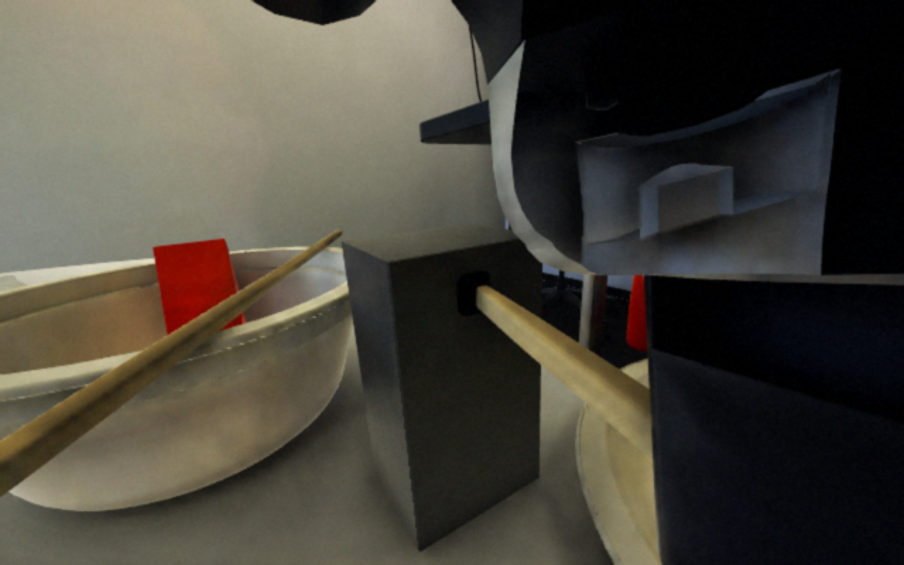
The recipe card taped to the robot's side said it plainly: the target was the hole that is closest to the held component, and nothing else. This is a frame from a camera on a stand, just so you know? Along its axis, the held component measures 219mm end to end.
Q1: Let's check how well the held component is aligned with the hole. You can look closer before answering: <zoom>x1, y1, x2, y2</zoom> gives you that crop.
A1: <zoom>420, 210, 580, 370</zoom>
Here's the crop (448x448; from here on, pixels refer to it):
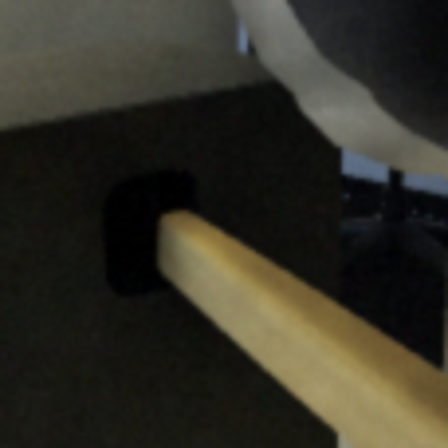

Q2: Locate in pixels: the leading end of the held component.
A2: (174, 241)

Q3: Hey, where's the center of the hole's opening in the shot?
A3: (152, 232)

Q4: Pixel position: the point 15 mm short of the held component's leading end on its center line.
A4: (257, 304)

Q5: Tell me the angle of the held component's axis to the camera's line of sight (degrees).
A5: 28

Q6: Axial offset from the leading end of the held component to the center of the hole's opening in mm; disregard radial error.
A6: 3.7 mm

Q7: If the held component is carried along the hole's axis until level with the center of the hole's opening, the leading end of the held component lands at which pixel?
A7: (149, 230)

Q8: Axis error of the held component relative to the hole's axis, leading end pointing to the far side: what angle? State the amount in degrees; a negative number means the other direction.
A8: 12

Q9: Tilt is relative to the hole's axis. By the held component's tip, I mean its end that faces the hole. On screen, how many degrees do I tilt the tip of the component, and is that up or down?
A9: 7°, down

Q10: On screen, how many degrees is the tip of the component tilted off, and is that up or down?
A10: 7°, up

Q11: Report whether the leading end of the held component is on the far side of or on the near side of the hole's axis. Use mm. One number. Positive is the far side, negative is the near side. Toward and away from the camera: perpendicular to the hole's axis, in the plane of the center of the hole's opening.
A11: -0.4
